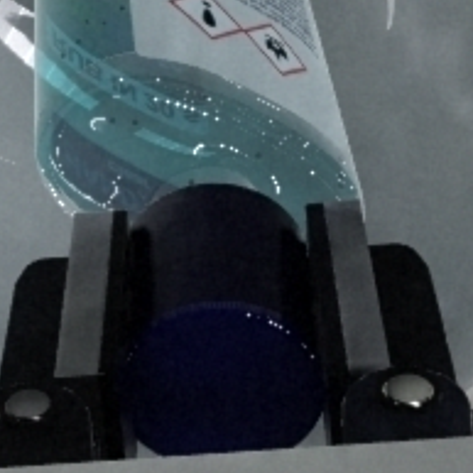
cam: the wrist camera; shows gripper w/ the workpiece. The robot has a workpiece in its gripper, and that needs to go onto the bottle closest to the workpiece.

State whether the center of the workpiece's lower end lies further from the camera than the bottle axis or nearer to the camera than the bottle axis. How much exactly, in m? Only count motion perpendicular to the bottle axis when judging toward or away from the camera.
nearer, 0.0018 m
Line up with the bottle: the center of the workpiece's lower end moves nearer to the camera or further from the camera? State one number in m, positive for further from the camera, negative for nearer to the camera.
0.0018
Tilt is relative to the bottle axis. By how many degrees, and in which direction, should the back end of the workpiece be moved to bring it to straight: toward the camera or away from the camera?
6°, away from the camera
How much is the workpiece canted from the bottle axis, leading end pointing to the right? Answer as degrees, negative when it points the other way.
3
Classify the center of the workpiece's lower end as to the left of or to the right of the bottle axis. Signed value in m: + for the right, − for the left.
0.0000
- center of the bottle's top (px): (207, 211)
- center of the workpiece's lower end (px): (214, 259)
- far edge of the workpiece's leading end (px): (224, 333)
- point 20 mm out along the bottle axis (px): (222, 312)
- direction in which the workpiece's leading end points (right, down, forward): [0.04, -0.47, 0.88]
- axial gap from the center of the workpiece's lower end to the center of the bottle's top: 0.0119 m
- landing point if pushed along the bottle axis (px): (205, 201)
